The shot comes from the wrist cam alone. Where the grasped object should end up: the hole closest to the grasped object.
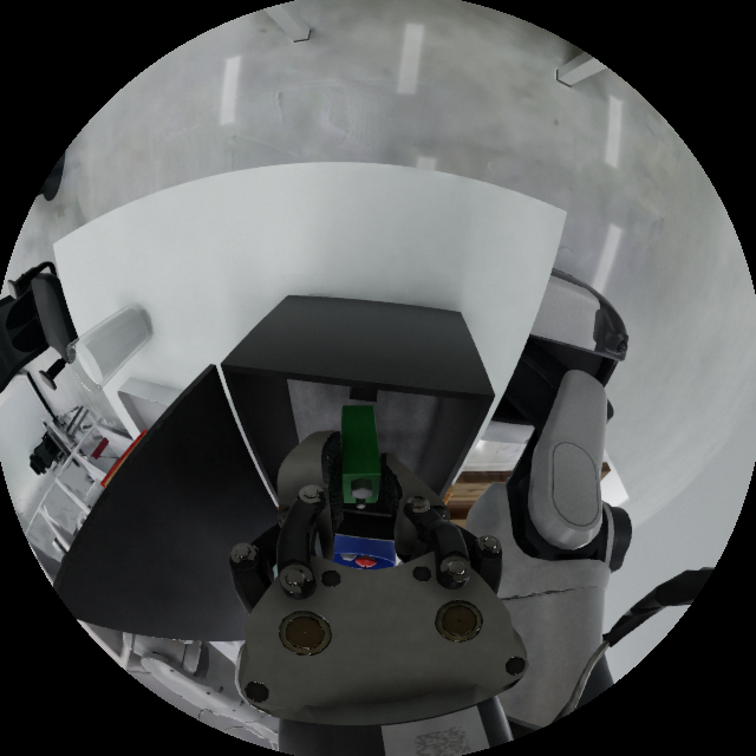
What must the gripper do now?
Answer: Swing the grasped object's tail end 10° left and 3° to the far side, pivoting on its leading end. Shift the grasped object 0.8 mm left and 1.7 mm to the near side. Then slide it straight in.
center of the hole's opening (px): [363, 384]
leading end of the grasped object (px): [357, 421]
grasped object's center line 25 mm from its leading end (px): [358, 452]
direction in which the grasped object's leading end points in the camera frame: [-0.09, -0.58, 0.81]
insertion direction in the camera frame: [0.09, -0.60, 0.79]
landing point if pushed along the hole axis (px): [364, 386]
